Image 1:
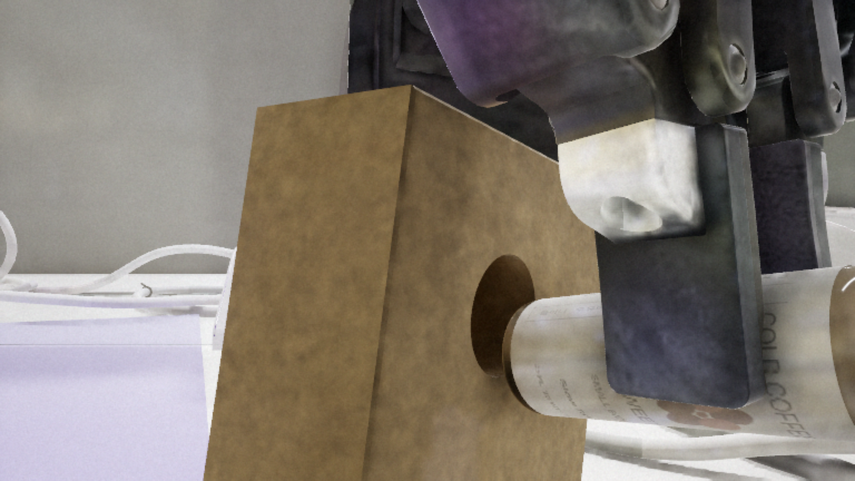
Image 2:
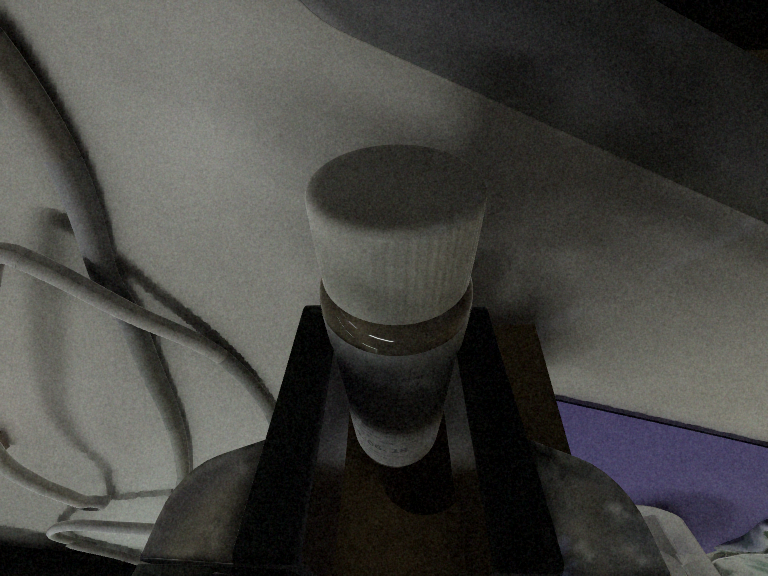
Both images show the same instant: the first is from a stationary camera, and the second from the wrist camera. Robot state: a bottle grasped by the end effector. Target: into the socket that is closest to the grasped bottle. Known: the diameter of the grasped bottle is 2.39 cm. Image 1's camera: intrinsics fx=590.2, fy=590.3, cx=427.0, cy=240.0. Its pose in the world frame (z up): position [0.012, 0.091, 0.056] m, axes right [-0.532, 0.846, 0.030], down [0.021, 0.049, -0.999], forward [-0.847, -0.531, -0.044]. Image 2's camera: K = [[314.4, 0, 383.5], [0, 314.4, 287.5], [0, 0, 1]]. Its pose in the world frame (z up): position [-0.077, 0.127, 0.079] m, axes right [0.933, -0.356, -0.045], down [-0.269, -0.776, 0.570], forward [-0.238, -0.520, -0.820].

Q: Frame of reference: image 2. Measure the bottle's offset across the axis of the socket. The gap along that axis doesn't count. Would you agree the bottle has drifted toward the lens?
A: No

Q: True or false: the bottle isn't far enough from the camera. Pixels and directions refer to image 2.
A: False

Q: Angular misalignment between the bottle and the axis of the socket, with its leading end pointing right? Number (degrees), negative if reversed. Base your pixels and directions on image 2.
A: -8

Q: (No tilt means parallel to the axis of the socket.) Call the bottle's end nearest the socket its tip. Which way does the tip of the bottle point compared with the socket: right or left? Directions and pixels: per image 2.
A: Left

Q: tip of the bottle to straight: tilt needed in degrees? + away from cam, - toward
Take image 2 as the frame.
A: -16°
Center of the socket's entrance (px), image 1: [505, 315]
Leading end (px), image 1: [537, 356]
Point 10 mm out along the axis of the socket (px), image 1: [549, 322]
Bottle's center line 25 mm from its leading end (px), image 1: [641, 355]
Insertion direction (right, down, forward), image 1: [-0.78, -0.05, 0.62]
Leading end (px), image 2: [396, 424]
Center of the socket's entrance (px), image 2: [423, 460]
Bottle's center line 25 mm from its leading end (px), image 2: [396, 386]
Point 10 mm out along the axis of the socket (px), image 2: [416, 441]
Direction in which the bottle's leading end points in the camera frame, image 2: [0.03, 0.68, 0.73]
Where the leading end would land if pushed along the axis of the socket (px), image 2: [399, 432]
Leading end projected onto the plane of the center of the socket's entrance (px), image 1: [520, 353]
